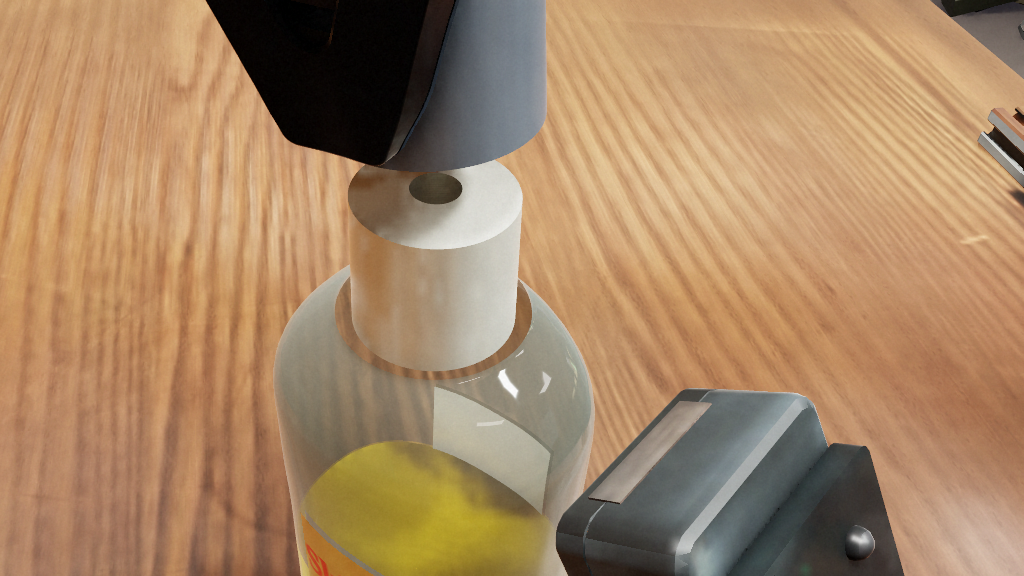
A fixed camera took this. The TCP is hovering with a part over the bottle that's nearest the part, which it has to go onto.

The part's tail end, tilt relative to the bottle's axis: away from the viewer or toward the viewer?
away

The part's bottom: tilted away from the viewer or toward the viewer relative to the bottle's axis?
toward

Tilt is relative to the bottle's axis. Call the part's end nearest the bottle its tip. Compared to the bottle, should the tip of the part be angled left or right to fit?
Left.

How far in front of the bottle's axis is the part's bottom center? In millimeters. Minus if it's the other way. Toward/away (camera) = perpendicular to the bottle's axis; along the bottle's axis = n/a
-0.2

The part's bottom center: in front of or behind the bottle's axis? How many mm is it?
behind, 0.2 mm

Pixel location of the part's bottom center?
[432, 110]

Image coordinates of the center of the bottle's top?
[435, 188]

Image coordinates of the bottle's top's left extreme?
[346, 186]

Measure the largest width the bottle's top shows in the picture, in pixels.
177 px

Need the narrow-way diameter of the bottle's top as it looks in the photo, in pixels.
105 px

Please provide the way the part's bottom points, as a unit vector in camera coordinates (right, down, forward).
[0.01, 0.77, 0.63]

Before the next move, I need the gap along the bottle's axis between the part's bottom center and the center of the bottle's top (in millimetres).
13.4 mm

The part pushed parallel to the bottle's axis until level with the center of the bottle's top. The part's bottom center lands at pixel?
[431, 187]

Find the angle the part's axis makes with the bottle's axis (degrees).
5°
